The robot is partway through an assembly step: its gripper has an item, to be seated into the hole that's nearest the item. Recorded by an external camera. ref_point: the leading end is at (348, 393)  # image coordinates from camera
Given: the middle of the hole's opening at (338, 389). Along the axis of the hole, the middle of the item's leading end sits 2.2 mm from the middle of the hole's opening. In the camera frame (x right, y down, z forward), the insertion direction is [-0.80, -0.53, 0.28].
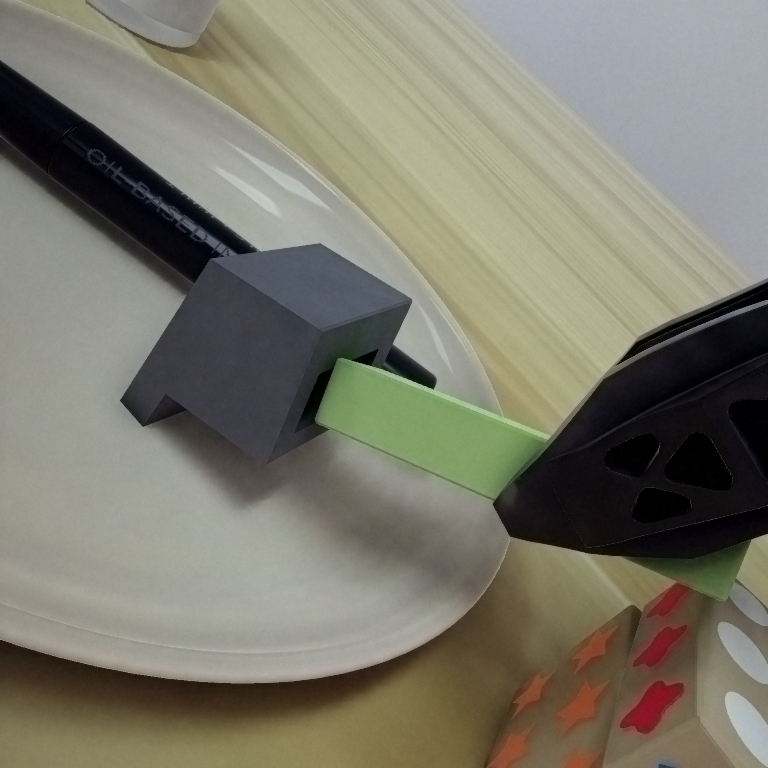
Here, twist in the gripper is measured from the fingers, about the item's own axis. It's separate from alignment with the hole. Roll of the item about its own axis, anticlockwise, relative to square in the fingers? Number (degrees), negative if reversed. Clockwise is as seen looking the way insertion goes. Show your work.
Across its leading end, its midline runs from (337, 423) to (360, 362)
Square in the fingers, that would run from (342, 422) to (355, 363)
So it's rolled about 19° clockwise
So: -19
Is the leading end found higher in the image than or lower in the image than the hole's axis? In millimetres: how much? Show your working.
Leading end at (348, 393), hole at (338, 389)
Gap along the axis ≈ 2.2 mm
Pushed straight in, it lands at (340, 387)
Its miss has a component of 2.4 px toward the top of the picture
Scale that way ≈ 5.15 px/mm
Offset = 2.4 / 5.15 = 0.5 mm
So: 0.5 mm higher
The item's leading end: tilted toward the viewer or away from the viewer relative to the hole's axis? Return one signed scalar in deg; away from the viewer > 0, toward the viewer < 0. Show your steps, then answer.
If it were straight, the item would be seen about 72° from end-on
It's seen about 67° from end-on
Its tail end leans 72 - 67 = 5° toward the viewer, so its leading end points away from the viewer
So: +5
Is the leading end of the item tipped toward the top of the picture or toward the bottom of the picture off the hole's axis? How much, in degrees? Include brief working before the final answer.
Leading end at (348, 393)
50 mm back along its center line: (598, 497)
If it were straight, that would be at (574, 544)
The difference has a component of 51.6 px toward the top of the picture
At about 5.79 px/mm, that's 51.6 / 5.79 = 8.9 mm
Its tail end leans asin(8.9 / 50) = 10° that way, so its leading end points toward the bottom of the picture
So: 10° down
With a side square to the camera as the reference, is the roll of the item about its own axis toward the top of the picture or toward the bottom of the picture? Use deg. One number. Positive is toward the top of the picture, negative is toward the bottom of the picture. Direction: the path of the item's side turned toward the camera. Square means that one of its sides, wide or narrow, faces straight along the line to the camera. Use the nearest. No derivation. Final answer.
-5
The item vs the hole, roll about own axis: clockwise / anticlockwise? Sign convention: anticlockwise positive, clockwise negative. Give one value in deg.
-19
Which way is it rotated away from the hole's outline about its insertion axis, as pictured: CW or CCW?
CW
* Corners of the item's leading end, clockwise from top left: (336, 356), (381, 368), (359, 425), (311, 421)
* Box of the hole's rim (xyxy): [293, 348, 379, 434]
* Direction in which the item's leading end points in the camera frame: [-0.86, -0.35, 0.36]
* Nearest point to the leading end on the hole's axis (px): (347, 395)
